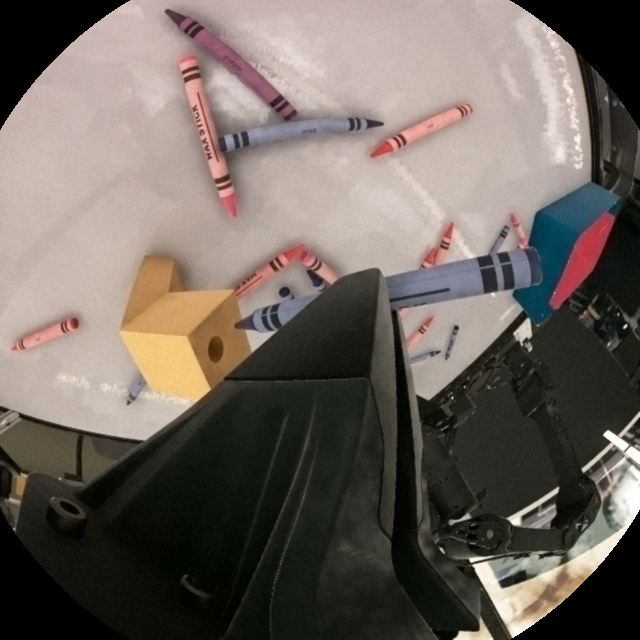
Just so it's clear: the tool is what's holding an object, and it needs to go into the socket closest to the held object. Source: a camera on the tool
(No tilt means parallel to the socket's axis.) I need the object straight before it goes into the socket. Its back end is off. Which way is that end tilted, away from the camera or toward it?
Toward the camera.
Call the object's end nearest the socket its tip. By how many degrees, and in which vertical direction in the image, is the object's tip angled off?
8° down
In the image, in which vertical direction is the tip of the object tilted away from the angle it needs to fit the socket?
Down
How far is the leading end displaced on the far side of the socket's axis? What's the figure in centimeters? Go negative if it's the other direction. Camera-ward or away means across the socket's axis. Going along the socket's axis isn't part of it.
+0.19
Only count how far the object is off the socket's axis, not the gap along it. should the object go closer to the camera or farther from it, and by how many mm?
closer to the camera, 1.9 mm
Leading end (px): x=236, y=326
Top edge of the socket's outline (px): x=216, y=335
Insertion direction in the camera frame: [-0.98, -0.02, 0.22]
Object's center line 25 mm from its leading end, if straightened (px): x=300, y=328
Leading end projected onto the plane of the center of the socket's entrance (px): x=220, y=325
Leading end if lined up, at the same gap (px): x=232, y=350
